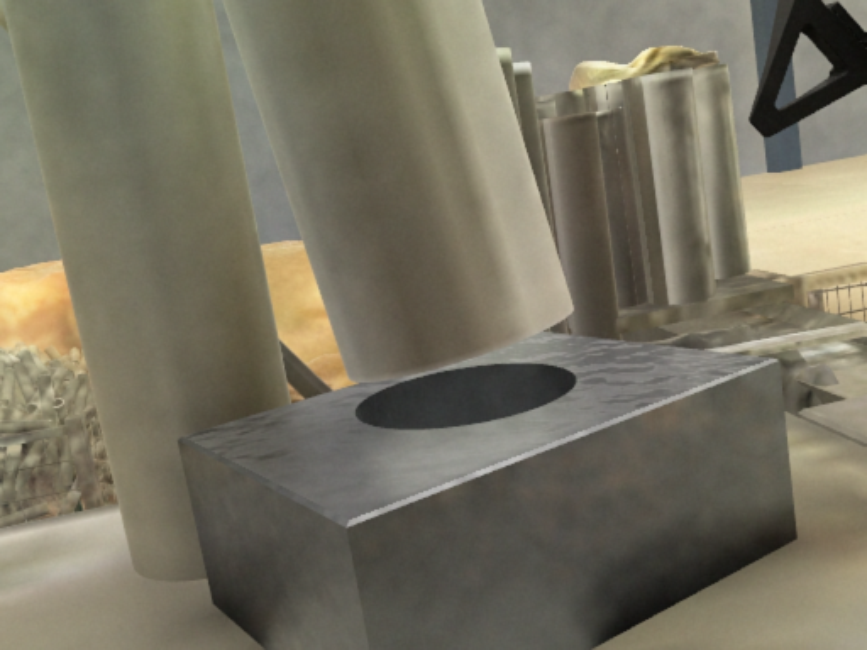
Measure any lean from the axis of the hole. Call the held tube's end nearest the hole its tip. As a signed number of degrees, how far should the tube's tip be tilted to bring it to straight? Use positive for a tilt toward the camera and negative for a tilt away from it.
-3°

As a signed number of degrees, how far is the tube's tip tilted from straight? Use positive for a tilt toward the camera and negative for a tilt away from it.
+3°

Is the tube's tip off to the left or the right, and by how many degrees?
The right, 8°

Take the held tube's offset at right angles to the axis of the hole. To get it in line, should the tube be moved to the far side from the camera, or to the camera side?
To the far side from the camera, 11.6 mm.

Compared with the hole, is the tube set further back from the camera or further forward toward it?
Further forward

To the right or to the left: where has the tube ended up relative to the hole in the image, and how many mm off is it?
To the right, 0.7 mm

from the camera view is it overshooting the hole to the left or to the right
to the right

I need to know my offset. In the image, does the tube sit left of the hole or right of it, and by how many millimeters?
Right of it, 0.7 mm
